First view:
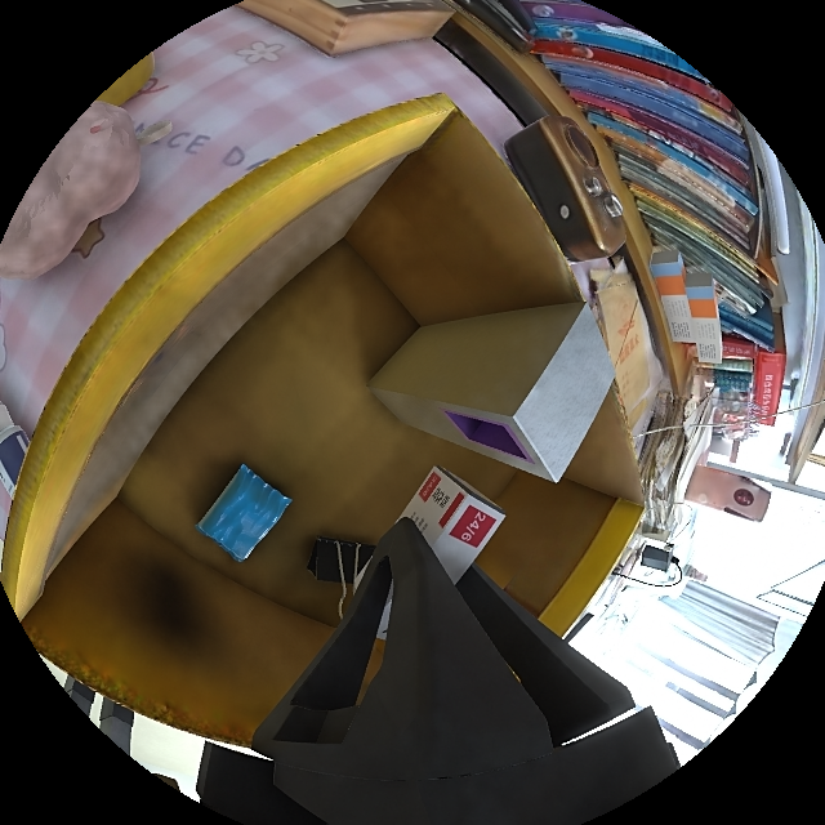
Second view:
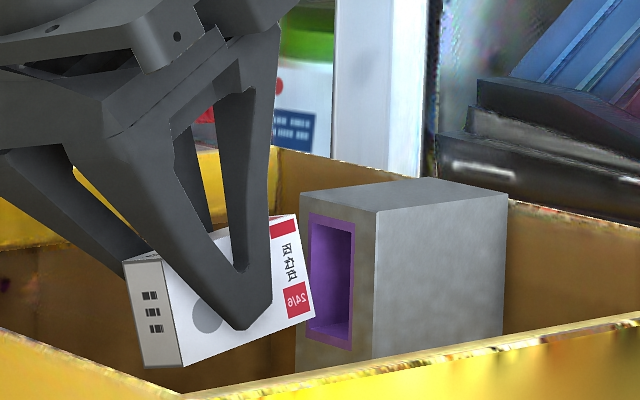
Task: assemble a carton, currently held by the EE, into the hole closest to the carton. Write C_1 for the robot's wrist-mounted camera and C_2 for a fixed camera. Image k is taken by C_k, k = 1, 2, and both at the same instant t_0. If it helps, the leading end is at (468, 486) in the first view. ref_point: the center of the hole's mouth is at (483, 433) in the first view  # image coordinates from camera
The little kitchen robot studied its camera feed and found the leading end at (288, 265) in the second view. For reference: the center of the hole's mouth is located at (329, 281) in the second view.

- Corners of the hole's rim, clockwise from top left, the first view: (444, 410), (503, 426), (527, 459), (469, 439)
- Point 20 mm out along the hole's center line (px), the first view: (447, 481)
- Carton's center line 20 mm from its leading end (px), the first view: (432, 538)
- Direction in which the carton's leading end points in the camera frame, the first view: [0.55, -0.83, 0.05]
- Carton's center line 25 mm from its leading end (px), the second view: (227, 287)
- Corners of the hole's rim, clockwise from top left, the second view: (311, 222), (351, 232), (348, 341), (309, 329)
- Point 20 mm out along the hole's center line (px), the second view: (274, 290)
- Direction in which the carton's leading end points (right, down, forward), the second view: [0.63, -0.21, 0.75]
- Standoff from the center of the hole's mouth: 1.74 cm
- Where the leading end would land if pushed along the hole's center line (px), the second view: (336, 258)
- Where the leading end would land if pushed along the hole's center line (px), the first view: (501, 442)
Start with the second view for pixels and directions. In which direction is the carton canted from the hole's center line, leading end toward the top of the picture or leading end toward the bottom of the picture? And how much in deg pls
7° up
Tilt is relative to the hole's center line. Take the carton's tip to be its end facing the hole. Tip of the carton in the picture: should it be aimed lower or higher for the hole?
lower
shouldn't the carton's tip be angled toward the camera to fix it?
yes
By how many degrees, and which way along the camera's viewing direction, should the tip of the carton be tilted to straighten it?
8° toward the camera
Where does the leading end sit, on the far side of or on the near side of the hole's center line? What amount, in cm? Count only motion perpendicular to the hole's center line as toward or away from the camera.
0.42 cm to the near side
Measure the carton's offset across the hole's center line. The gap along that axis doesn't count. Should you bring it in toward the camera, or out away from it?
Out away from it
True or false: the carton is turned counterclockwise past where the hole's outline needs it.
True
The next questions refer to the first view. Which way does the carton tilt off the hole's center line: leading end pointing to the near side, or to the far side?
Near side
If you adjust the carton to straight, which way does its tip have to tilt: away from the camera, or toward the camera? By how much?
Away from the camera, 10 degrees
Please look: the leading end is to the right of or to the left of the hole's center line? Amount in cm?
0.64 cm right
